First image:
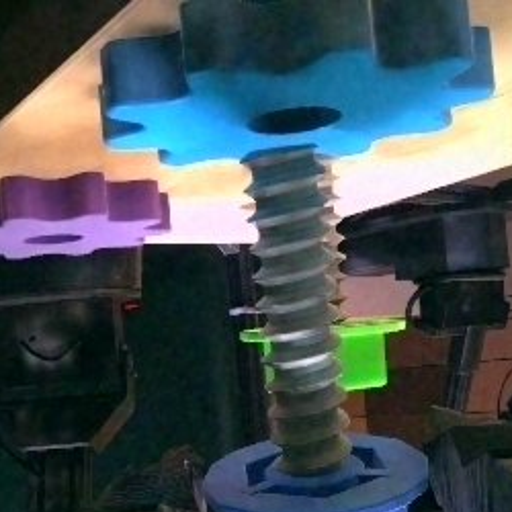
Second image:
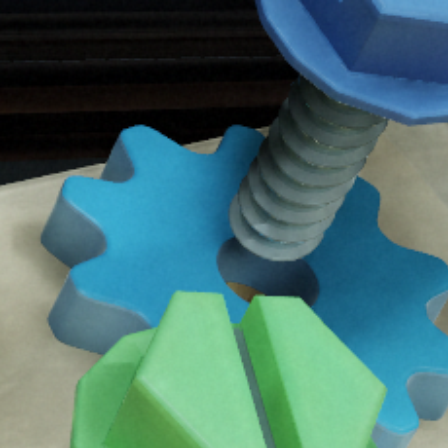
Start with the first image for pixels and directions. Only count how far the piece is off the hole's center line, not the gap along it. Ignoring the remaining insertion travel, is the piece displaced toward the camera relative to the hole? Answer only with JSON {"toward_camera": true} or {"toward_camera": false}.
{"toward_camera": true}

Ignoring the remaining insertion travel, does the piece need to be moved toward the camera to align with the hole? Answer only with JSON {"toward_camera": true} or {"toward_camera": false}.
{"toward_camera": false}

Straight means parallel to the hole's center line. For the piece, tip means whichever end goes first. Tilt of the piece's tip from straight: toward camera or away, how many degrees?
Toward, 14.3°

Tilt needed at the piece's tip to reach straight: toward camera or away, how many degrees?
Away, 14.3°

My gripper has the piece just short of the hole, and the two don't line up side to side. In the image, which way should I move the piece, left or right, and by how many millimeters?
Right, 2.5 mm

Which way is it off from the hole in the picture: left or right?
Left
